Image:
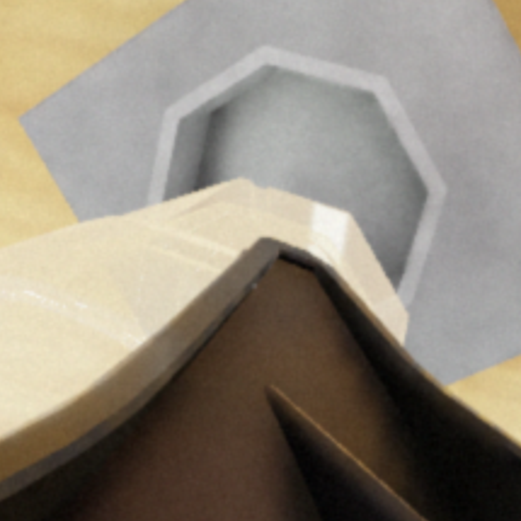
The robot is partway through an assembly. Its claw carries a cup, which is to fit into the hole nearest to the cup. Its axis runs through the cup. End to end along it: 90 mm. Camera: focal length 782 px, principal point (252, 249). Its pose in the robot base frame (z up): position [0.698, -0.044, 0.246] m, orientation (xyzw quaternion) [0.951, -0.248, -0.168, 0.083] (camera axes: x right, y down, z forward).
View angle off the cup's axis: 30°
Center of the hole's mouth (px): (286, 205)
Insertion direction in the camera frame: [0.28, -0.24, 0.93]
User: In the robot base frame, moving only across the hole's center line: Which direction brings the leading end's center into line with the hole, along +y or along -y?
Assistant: +y
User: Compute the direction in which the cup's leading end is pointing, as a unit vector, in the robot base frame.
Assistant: [0.10, 0.02, -0.99]
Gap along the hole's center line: 33.7 mm
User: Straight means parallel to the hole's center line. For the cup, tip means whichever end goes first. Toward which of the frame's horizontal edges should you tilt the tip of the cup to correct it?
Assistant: Toward the bottom edge
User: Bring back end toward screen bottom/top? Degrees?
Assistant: Toward screen top, 4°
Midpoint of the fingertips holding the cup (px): (99, 425)
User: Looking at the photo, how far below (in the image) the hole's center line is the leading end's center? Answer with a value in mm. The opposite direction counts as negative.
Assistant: 19.9
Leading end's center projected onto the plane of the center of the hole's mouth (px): (297, 277)
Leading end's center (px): (265, 317)
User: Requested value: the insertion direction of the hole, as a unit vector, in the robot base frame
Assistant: [0.00, 0.00, -1.00]
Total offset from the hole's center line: 20.2 mm
